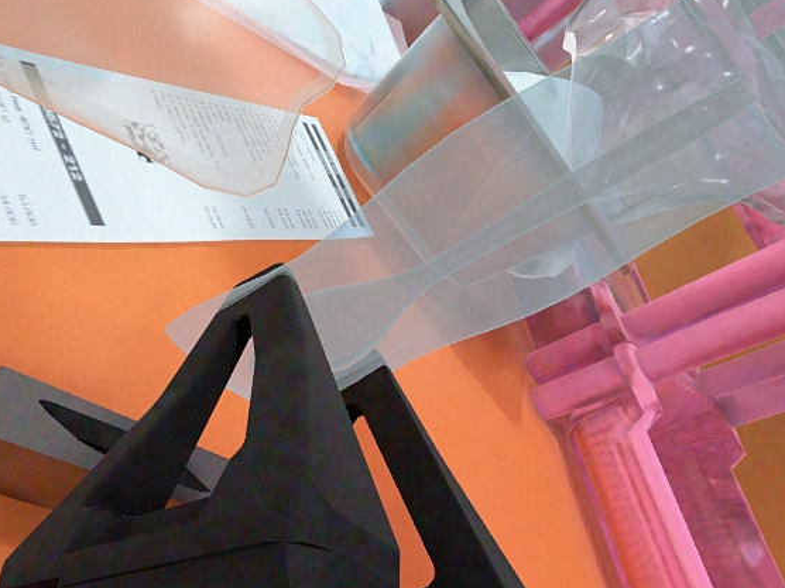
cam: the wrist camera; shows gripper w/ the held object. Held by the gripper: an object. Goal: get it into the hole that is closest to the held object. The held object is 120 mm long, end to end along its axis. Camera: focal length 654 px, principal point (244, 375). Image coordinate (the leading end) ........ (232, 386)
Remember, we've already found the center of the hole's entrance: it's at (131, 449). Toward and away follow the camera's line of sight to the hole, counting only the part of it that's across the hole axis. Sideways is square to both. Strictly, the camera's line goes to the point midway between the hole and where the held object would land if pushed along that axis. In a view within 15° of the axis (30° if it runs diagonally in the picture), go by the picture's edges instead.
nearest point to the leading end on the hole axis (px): (185, 416)
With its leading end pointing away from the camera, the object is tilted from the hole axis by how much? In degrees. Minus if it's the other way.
-9
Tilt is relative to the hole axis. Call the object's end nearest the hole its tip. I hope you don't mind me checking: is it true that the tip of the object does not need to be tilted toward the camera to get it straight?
Yes
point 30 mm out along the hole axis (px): (207, 403)
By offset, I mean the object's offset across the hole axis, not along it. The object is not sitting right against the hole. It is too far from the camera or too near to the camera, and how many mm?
Too far from the camera, by 19.3 mm.
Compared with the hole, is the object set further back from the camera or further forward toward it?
Further back
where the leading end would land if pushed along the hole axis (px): (179, 418)
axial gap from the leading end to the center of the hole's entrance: 22.1 mm
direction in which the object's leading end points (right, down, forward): [-0.75, 0.43, 0.51]
